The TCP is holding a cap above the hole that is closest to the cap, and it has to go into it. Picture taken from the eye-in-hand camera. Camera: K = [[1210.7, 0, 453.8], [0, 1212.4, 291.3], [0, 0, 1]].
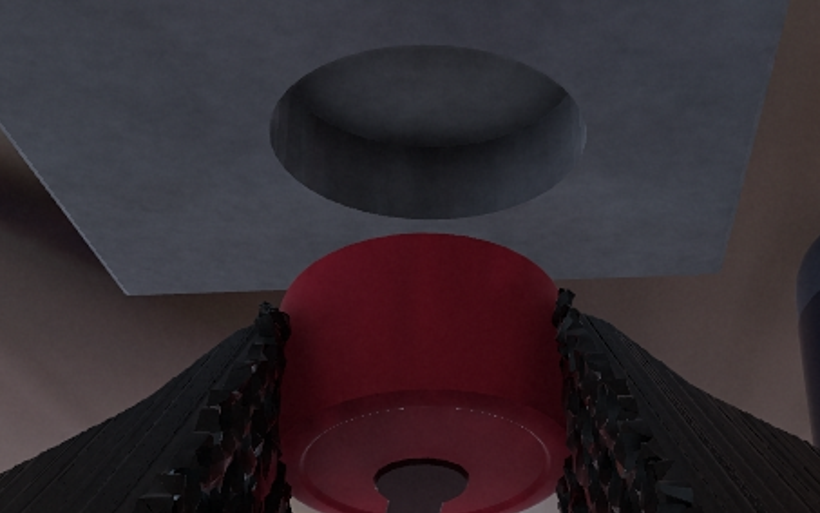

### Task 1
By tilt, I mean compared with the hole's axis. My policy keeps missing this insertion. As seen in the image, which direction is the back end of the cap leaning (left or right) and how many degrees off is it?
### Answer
Right, 1.6 degrees
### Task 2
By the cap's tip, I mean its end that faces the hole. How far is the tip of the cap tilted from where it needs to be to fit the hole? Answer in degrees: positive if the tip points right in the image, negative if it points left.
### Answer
-1.6°
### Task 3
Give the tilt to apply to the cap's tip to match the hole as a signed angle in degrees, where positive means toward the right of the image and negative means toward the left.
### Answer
+1.6°
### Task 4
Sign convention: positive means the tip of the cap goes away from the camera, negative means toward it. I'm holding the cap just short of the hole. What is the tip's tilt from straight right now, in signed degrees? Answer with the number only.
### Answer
9.5
